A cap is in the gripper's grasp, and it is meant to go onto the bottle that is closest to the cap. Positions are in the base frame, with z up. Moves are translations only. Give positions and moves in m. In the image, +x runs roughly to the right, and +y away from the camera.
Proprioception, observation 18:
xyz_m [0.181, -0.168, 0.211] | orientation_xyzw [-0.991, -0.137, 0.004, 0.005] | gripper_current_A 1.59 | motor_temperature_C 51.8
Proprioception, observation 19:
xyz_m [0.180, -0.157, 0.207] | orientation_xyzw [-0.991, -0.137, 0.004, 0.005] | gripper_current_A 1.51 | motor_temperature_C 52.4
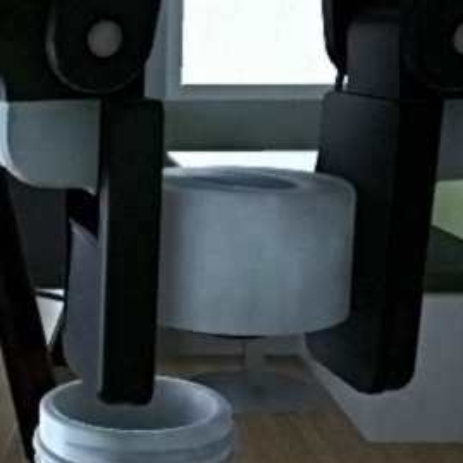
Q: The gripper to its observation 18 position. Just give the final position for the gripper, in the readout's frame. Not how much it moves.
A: [0.181, -0.168, 0.211]
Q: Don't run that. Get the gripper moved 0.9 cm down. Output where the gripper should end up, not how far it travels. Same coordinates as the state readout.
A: [0.180, -0.157, 0.198]
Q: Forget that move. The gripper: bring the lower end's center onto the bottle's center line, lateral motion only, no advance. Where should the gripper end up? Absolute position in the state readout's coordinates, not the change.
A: [0.167, -0.159, 0.207]
